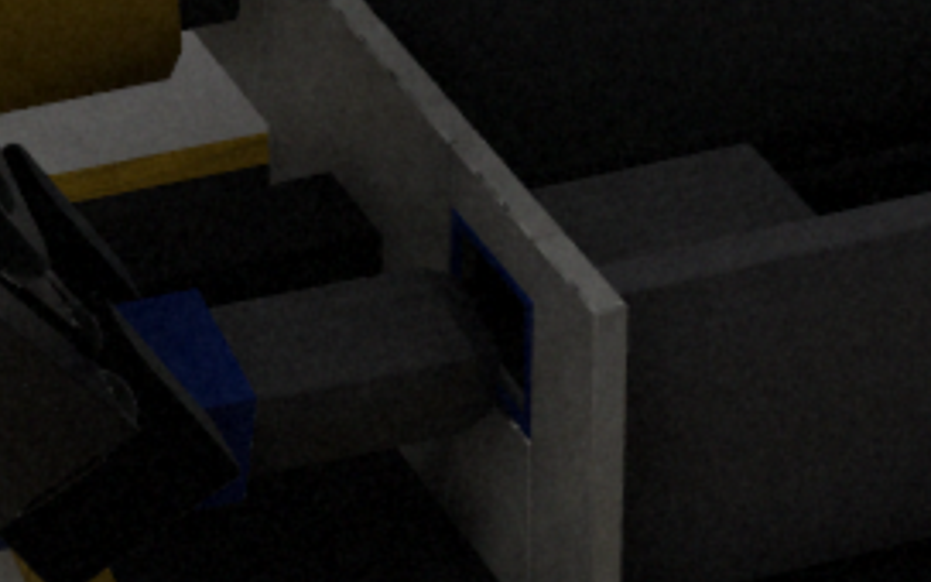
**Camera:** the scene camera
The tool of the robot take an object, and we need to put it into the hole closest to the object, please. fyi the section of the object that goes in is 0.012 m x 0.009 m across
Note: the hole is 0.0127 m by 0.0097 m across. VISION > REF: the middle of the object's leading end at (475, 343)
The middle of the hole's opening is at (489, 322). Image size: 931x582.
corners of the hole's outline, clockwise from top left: (457, 231), (522, 308), (521, 415), (457, 336)
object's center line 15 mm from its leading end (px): (311, 376)
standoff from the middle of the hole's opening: 1.2 mm
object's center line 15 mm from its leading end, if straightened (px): (310, 380)
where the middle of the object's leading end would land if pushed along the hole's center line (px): (488, 340)
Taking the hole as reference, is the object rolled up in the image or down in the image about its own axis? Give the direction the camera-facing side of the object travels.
down
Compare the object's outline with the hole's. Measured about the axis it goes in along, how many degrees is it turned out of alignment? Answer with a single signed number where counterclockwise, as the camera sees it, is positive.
-12 degrees
